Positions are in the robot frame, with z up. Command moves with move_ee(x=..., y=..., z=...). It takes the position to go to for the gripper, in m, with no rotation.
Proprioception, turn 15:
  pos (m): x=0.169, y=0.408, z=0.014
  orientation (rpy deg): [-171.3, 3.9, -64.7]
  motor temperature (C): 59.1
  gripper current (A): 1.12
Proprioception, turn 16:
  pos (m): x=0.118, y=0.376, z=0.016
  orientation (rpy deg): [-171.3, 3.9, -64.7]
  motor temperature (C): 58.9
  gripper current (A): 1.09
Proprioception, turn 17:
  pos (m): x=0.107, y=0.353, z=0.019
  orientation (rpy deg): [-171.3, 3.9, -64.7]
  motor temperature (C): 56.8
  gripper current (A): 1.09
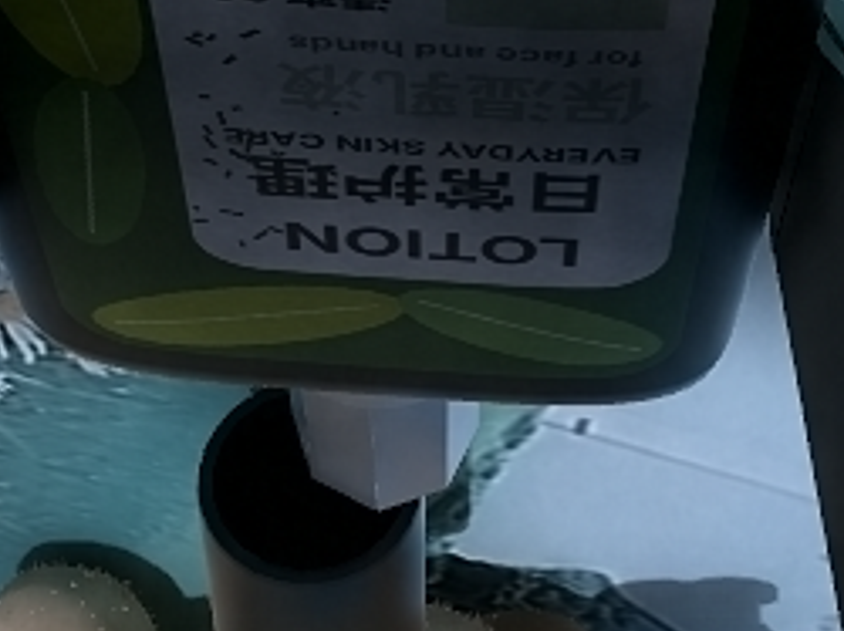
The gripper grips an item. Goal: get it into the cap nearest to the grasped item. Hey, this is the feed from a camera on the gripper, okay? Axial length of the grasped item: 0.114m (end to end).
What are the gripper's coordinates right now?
x=0.107, y=0.353, z=0.019
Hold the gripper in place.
move_ee(x=0.107, y=0.353, z=0.019)
